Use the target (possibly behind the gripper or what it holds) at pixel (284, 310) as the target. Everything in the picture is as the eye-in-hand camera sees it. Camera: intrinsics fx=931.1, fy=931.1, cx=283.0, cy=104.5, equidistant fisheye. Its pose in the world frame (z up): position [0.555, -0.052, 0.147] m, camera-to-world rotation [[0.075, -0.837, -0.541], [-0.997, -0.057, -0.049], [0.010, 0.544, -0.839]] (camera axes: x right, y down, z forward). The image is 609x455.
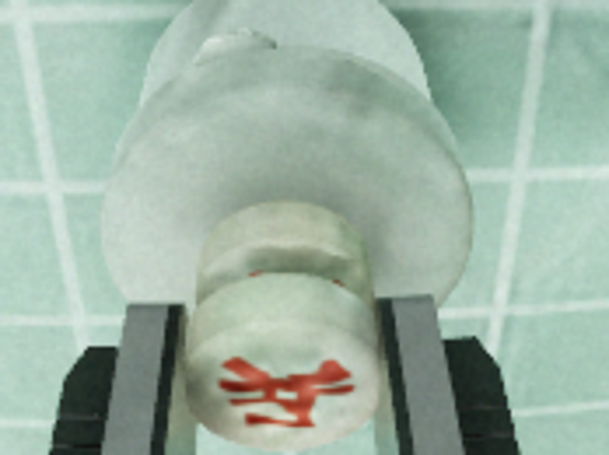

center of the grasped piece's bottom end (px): (282, 336)
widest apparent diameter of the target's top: 178 px
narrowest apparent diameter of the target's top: 123 px
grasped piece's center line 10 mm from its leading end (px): (283, 398)
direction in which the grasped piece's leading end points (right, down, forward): [-0.01, -0.56, 0.83]
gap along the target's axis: 9 mm
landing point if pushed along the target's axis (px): (281, 287)
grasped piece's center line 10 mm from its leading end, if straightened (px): (282, 397)
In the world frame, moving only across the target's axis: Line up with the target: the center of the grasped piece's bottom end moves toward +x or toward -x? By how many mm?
4 mm -x
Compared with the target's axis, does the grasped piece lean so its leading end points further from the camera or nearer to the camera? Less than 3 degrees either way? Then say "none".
none
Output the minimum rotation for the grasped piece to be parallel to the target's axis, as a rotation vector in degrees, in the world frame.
[0, 1, 0]
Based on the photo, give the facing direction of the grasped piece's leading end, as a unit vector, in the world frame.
[0.02, 0.00, -1.00]
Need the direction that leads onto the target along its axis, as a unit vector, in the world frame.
[0.00, 0.00, -1.00]
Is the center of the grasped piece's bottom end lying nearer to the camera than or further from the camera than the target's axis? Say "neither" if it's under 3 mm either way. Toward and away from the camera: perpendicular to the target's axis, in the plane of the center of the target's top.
nearer
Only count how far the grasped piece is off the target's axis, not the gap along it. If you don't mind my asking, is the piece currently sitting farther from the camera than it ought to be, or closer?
closer
